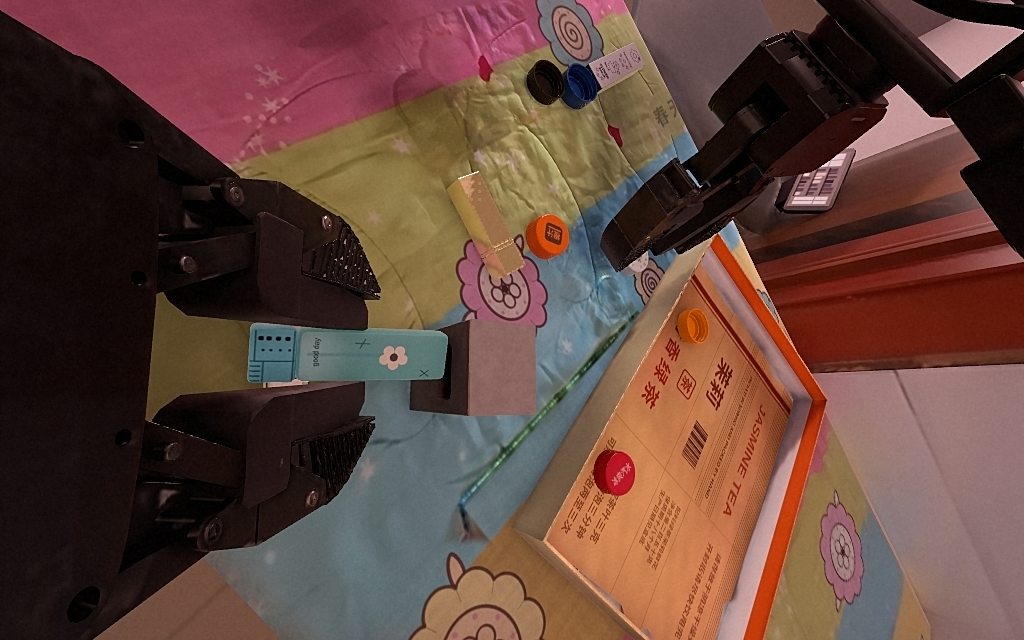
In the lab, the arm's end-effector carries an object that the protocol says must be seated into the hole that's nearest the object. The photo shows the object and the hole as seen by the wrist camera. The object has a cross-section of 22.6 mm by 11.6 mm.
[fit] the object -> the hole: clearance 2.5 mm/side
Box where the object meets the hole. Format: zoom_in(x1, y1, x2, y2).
zoom_in(290, 260, 510, 480)
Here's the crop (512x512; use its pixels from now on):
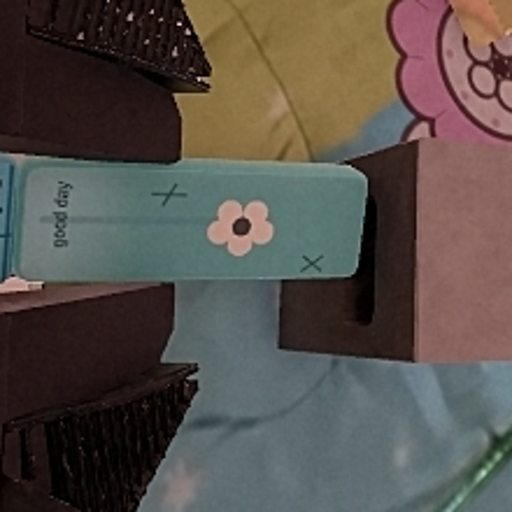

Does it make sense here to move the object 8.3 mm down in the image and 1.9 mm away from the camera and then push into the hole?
Not yet. Tilt the object's back end 2° up in the image, pivoting on its leading end. Twist it 19° counterclockwise, as seen from its back end. Then make that move, and guide it straight in.

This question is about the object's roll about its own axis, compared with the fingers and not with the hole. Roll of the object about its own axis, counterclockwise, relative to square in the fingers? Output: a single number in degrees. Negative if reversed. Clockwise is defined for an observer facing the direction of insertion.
-15

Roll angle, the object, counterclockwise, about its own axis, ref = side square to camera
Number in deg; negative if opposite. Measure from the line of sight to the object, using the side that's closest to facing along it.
-15

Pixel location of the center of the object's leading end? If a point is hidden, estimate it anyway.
(357, 220)

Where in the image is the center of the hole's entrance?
(358, 260)

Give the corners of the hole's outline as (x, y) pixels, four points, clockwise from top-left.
(345, 199), (377, 192), (373, 327), (340, 326)

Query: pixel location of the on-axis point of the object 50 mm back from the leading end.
(104, 217)

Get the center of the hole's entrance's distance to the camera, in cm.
22.2 cm

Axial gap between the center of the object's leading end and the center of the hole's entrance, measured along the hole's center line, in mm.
1.7 mm

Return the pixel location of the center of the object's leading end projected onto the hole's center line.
(351, 260)

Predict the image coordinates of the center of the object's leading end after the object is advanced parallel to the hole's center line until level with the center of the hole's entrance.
(364, 221)

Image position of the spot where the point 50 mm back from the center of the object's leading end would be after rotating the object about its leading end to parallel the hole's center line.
(106, 206)
